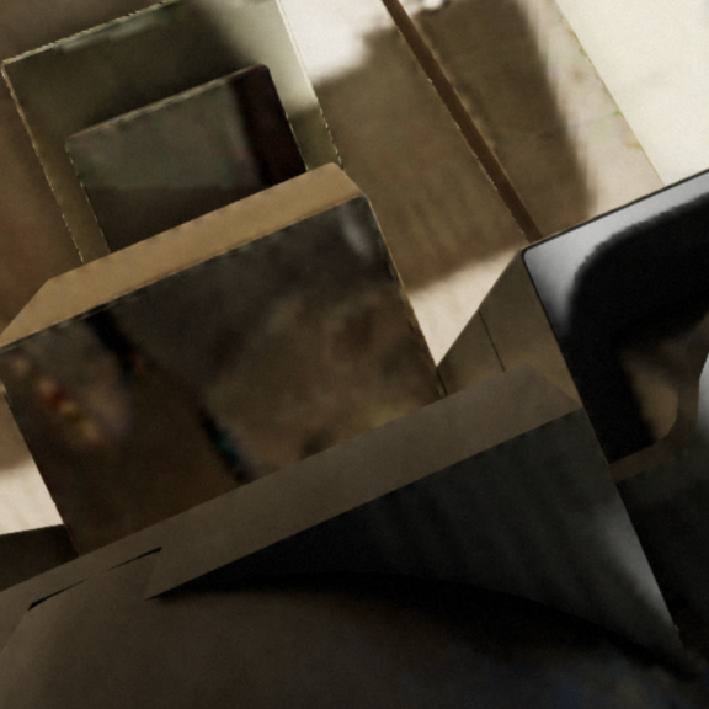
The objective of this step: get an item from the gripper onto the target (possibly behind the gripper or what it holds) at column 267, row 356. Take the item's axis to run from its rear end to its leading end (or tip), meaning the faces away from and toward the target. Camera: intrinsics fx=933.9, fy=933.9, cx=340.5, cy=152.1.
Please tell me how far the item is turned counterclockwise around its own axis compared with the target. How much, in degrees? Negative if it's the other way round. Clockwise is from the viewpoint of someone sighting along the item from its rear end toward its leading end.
1

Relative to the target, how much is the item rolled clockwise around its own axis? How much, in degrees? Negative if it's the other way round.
-1

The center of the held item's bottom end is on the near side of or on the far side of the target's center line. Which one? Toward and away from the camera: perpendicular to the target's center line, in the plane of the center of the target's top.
Far side

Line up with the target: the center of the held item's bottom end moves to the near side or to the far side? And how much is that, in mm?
Near side, 2.9 mm

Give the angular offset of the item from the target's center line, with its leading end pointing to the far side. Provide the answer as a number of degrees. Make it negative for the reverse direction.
1

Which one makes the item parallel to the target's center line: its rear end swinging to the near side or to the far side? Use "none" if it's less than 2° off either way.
none

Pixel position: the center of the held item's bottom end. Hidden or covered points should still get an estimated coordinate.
(283, 433)

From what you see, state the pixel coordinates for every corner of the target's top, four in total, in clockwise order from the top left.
(58, 138), (268, 59), (456, 552), (266, 632)

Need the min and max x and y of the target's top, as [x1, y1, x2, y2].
[58, 59, 456, 632]

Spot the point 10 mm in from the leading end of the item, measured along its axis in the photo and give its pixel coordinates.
(286, 458)

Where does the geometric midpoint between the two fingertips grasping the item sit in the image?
(302, 467)

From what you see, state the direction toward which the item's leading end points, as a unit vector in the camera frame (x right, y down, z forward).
[-0.11, -0.10, 0.99]

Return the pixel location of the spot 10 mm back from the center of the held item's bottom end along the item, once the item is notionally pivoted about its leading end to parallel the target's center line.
(286, 458)

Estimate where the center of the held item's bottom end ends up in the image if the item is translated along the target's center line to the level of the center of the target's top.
(274, 369)

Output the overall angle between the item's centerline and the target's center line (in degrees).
1°
